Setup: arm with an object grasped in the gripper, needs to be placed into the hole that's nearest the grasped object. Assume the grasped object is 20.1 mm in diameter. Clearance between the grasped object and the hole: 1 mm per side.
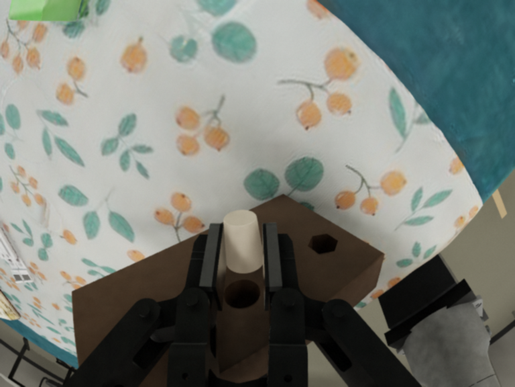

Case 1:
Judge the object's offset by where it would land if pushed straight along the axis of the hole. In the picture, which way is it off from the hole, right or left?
right

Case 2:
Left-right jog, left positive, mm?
6 mm

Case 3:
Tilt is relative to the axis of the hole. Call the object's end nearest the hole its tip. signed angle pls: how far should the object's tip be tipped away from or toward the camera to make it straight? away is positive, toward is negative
+4°

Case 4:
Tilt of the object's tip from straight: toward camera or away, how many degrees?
Toward, 4°

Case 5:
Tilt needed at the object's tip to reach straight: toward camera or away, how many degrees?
Away, 4°

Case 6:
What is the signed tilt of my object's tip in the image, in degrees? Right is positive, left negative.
-4°
